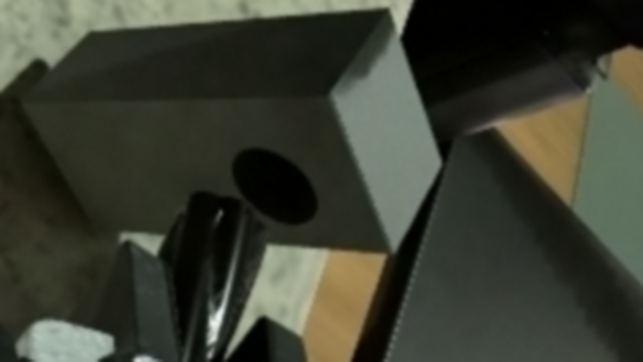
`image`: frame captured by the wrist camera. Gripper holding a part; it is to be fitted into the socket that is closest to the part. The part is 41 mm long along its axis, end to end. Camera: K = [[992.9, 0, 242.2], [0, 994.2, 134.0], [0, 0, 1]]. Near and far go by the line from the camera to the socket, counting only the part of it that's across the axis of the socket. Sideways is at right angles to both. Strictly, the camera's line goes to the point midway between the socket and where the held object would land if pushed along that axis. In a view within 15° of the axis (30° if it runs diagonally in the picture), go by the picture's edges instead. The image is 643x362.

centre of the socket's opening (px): [274, 187]
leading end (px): [225, 221]
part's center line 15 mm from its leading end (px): [195, 294]
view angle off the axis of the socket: 52°
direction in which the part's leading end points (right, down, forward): [0.29, -0.69, 0.67]
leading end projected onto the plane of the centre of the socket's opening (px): [281, 141]
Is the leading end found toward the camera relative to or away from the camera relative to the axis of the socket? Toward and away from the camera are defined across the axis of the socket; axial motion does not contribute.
toward
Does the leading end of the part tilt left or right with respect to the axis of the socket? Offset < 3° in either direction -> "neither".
left
